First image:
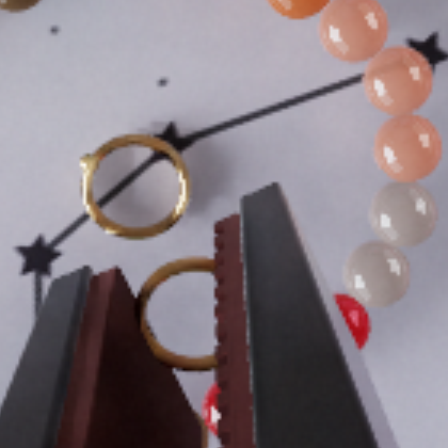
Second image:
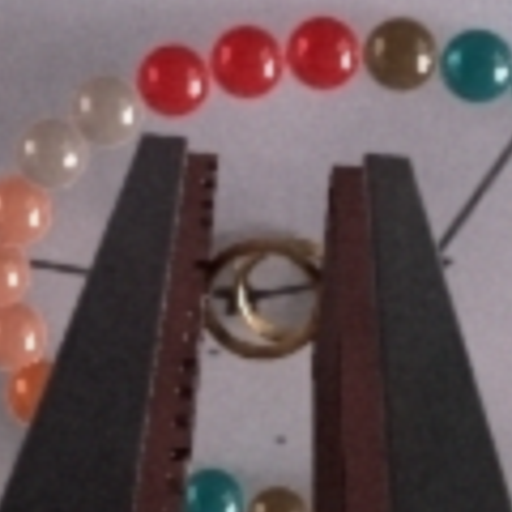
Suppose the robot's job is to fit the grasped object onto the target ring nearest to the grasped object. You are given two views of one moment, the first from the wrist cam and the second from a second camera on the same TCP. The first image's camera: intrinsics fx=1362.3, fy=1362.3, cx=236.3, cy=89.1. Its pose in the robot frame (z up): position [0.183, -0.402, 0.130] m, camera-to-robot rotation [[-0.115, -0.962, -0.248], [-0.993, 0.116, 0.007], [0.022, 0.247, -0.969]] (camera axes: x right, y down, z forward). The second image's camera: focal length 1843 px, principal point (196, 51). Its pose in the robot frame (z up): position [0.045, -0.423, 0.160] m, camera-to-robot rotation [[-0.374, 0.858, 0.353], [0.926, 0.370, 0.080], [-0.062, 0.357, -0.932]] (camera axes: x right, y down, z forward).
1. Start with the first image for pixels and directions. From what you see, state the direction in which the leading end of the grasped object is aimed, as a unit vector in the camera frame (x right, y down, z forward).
[-0.04, -0.30, 0.95]
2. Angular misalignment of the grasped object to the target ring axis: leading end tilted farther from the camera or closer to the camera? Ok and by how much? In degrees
closer, 3 degrees
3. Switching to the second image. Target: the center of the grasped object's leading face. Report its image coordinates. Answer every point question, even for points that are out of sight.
(259, 295)
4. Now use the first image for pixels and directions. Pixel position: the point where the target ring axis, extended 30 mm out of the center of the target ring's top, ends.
(115, 291)
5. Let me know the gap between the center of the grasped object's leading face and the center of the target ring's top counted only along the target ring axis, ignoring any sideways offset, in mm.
17.4 mm
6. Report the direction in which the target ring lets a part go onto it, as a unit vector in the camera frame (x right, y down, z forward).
[-0.02, -0.25, 0.97]
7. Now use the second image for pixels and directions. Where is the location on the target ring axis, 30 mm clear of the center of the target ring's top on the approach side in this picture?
(288, 454)
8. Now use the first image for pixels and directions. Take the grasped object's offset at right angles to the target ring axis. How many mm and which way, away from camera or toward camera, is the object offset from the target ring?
6.4 mm away from the camera.
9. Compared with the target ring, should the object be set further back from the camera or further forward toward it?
Further forward
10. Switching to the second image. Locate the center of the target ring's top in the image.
(292, 299)
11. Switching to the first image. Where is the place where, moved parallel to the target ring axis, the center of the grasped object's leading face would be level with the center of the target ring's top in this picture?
(198, 246)
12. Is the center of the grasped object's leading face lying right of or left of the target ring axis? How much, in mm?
right, 8.2 mm
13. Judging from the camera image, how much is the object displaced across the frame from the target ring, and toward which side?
8.2 mm toward the right
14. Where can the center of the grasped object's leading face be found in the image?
(197, 307)
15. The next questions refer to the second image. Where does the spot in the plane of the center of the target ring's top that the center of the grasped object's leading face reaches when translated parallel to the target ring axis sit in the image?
(264, 217)
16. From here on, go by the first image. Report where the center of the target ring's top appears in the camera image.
(132, 188)
